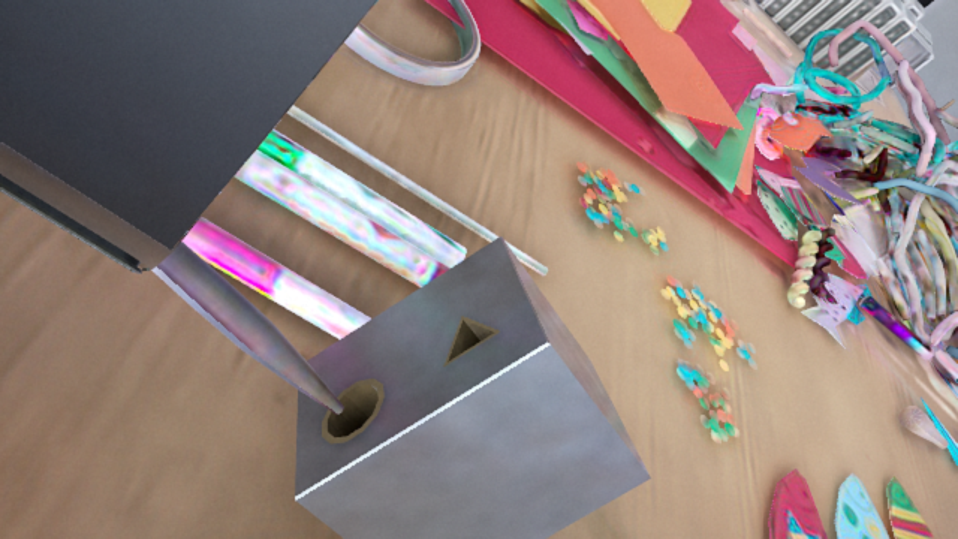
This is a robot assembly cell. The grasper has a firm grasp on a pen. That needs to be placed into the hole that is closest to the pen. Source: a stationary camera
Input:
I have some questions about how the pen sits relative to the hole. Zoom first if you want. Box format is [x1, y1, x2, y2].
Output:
[230, 300, 430, 500]
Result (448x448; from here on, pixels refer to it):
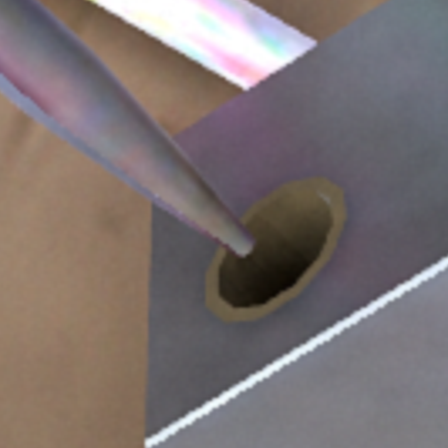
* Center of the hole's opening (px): (274, 247)
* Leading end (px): (245, 246)
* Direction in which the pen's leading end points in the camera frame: [0.53, 0.67, 0.52]
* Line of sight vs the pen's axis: 58°
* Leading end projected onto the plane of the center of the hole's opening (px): (251, 252)
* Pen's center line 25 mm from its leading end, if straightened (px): (39, 56)
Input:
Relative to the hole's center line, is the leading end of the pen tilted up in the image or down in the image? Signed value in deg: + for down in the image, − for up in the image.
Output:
-1
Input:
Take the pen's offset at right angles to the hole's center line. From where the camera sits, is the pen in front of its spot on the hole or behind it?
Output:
behind
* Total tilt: 1°
